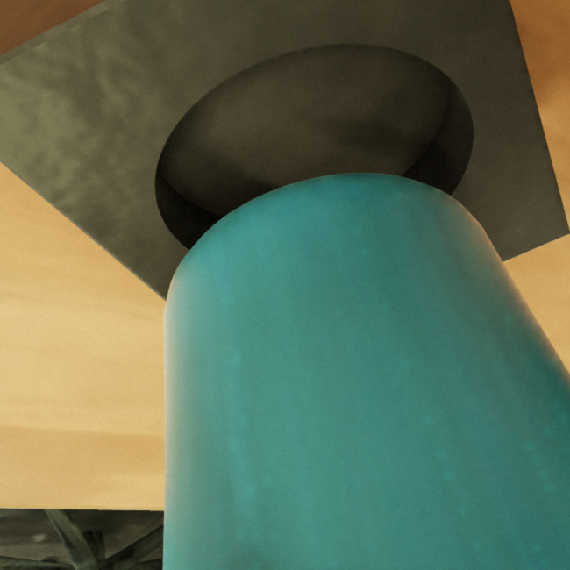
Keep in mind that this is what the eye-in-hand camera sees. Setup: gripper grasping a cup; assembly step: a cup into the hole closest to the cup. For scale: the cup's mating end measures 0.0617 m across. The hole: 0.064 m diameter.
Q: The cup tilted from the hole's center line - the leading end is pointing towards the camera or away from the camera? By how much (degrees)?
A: 0 degrees

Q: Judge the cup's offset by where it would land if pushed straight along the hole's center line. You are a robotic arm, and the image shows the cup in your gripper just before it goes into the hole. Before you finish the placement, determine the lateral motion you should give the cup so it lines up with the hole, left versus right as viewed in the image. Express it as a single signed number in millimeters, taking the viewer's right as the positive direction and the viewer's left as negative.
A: +4 mm

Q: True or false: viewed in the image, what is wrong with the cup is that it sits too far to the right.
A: False

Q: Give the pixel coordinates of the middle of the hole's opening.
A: (319, 176)

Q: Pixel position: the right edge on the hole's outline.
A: (473, 130)

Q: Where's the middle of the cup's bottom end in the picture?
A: (322, 268)

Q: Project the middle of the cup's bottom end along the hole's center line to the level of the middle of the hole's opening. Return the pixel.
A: (301, 195)

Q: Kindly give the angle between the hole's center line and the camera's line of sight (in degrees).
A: 48 degrees

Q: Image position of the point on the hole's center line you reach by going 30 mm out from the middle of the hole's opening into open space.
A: (357, 298)

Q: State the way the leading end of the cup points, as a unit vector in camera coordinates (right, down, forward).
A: [-0.23, -0.76, 0.60]

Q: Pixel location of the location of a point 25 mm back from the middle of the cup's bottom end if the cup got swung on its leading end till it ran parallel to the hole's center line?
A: (356, 384)

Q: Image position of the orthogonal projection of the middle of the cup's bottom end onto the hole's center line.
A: (342, 249)

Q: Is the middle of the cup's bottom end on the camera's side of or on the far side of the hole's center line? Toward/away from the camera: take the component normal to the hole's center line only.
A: far side

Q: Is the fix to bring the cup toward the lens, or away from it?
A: Toward the lens, 4 mm.
